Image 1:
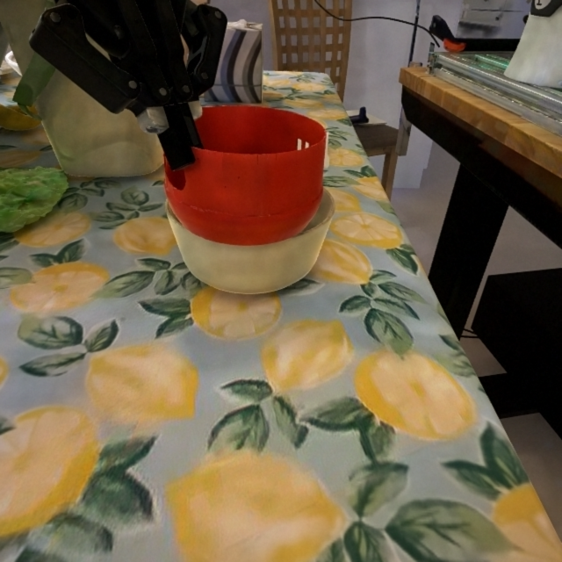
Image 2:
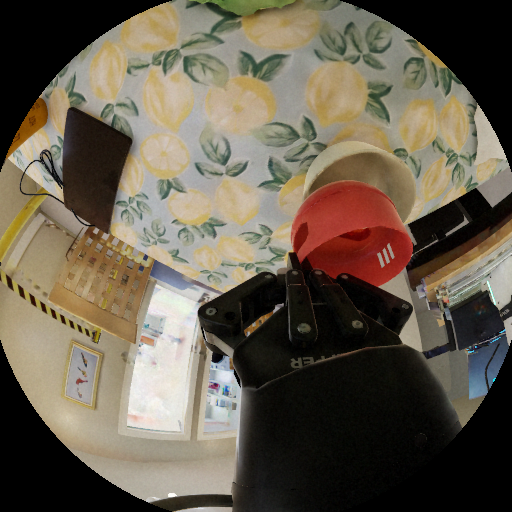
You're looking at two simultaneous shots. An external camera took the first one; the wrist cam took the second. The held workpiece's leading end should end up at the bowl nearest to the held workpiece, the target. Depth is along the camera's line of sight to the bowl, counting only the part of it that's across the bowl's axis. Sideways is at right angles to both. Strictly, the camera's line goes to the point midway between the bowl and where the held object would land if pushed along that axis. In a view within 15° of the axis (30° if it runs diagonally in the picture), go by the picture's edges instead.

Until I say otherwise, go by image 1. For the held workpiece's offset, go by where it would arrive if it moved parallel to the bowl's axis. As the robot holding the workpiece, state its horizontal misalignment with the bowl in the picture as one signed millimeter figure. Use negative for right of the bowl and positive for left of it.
+5.5 mm
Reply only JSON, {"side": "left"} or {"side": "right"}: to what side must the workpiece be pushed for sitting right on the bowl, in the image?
{"side": "right"}
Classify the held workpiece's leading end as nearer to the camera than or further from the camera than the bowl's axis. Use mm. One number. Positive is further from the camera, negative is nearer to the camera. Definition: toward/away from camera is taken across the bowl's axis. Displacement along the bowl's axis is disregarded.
-28.9
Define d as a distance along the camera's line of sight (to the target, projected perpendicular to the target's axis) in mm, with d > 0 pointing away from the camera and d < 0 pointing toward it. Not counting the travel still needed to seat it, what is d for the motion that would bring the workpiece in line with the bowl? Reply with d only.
28.9
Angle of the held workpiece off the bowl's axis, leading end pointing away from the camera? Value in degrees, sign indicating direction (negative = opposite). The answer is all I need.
0
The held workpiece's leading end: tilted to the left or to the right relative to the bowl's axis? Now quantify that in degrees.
1° left
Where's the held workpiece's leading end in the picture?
(244, 212)
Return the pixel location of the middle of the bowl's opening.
(251, 199)
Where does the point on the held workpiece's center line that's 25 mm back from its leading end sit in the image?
(244, 183)
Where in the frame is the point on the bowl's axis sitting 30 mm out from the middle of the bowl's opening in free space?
(251, 166)
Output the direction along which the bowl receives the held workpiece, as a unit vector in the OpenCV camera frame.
[-0.03, 0.82, 0.57]
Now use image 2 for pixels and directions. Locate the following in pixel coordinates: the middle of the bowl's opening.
(363, 209)
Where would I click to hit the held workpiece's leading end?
(341, 219)
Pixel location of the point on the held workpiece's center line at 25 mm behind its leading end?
(346, 235)
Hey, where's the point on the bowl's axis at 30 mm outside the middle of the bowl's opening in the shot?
(372, 228)
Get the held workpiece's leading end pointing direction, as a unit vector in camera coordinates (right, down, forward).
[0.06, -0.81, 0.58]
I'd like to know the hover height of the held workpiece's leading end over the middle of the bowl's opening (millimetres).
2.0
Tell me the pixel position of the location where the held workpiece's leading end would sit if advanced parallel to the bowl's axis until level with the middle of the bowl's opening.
(340, 218)
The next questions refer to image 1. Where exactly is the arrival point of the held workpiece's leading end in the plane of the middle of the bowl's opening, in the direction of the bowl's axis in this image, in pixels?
(244, 215)
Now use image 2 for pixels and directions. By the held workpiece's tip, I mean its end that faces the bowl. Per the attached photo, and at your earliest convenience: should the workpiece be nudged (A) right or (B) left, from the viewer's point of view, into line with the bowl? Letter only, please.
A
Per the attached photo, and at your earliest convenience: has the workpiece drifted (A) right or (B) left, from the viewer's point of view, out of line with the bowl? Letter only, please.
B
